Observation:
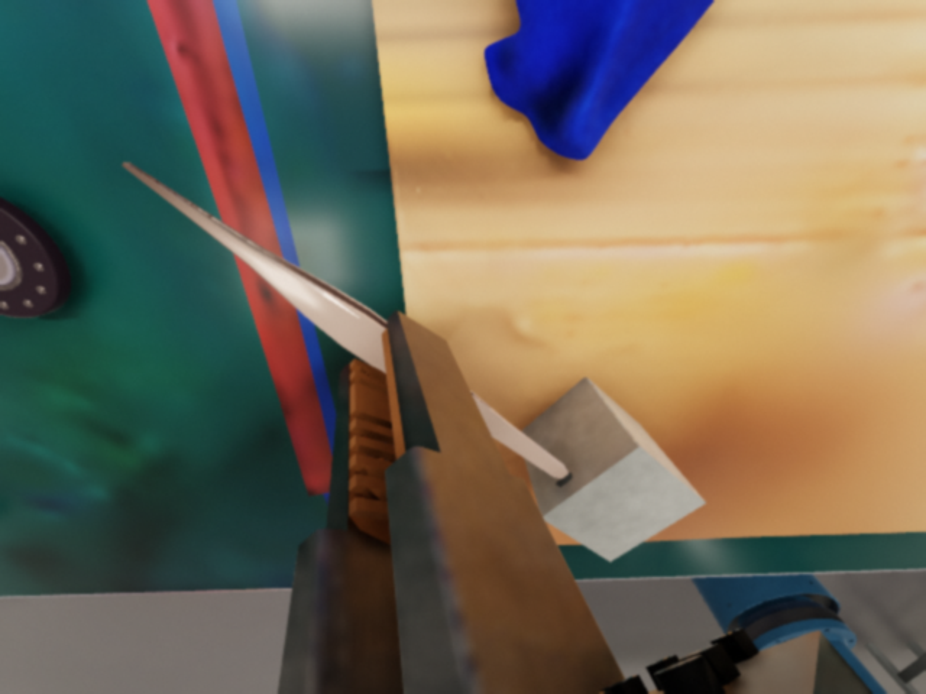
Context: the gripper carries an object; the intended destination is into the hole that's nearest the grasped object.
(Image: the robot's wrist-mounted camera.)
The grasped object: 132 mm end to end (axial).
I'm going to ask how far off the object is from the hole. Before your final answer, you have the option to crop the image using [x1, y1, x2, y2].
[470, 390, 620, 540]
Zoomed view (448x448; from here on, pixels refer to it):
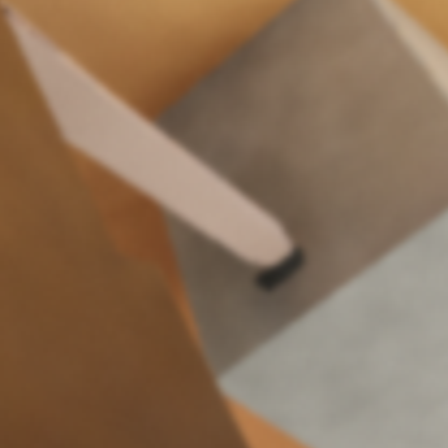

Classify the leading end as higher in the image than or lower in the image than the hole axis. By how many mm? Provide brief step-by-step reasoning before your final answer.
Leading end at (278, 252), hole at (279, 271)
Gap along the axis ≈ 1.4 mm
Pushed straight in, it lands at (286, 258)
Its miss has a component of 14.3 px toward the top of the picture
Scale that way ≈ 9.02 px/mm
Offset = 14.3 / 9.02 = 1.6 mm
Answer: 1.6 mm higher

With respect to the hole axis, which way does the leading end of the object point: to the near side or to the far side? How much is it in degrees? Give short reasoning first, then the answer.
Leading end at (278, 252)
30 mm back along its center line: (97, 122)
If it were straight, that would be at (89, 116)
The difference has a component of 9.8 px to the near side
At about 5.37 px/mm, that's 9.8 / 5.37 = 1.8 mm
Its back end leans asin(1.8 / 30) = 3° that way, so its leading end points to the far side
Answer: 3° to the far side

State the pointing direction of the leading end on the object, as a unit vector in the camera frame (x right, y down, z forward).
[0.73, 0.58, 0.36]
